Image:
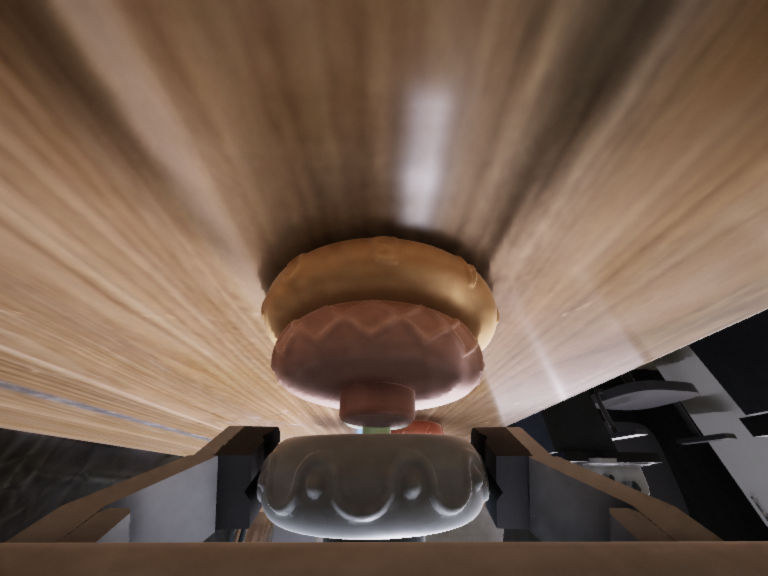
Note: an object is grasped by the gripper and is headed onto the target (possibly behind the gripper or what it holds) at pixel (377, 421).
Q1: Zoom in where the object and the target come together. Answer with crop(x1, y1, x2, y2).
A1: crop(250, 286, 540, 576)
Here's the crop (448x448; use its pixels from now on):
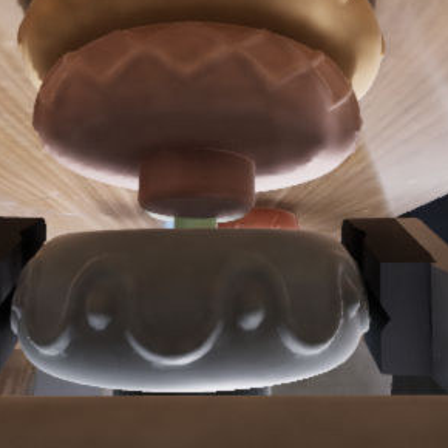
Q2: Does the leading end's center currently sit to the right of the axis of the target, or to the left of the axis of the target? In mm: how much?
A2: 0 mm
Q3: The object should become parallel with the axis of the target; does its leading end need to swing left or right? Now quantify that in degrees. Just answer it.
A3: right, 1.3°
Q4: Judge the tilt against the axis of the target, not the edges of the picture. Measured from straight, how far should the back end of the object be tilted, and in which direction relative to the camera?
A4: 5.3°, toward the camera
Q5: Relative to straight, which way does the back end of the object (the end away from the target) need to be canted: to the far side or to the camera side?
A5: Camera side
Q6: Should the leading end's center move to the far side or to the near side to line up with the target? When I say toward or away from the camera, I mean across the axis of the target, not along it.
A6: far side
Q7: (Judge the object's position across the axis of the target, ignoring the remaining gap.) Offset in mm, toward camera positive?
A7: 5 mm
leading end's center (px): [193, 234]
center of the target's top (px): [196, 209]
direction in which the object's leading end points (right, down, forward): [-0.01, -0.83, 0.55]
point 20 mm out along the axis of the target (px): [193, 329]
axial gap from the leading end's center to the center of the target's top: 5 mm
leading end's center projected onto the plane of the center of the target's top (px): [194, 204]
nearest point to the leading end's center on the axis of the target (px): [195, 238]
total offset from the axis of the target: 5 mm
